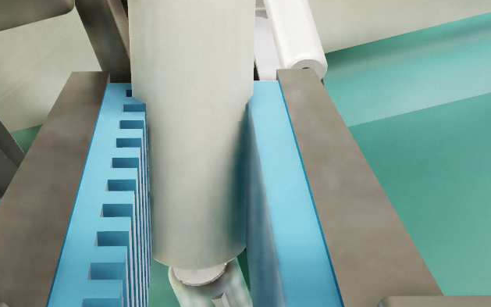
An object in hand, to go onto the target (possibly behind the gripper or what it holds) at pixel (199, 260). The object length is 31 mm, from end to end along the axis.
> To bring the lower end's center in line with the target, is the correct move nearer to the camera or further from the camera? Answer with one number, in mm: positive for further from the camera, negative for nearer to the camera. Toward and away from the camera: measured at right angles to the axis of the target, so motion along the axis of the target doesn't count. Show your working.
Lower end at [194, 238], target at [199, 260]
Gap along the axis ≈ 3.9 mm
Pushed straight on, it lands at [202, 261]
Its miss has a component of 2.4 px nearer to the camera
Scale that way ≈ 7.57 px/mm
Offset = 2.4 / 7.57 = 0.3 mm
Final answer: 0.3
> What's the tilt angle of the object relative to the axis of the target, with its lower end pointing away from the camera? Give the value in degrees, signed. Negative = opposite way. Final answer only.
-12
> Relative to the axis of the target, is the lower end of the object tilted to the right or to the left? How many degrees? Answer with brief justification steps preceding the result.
Lower end at [194, 238]
20 mm back along its center line: [192, 54]
If it were straight, that would be at [137, 93]
The difference has a component of 66.6 px to the right
At about 11.54 px/mm, that's 66.6 / 11.54 = 5.8 mm
Its top leans asin(5.8 / 20) = 17° that way, so its lower end points to the left
Final answer: Left, 17°
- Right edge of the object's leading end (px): [247, 231]
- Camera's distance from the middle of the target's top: 9.5 cm
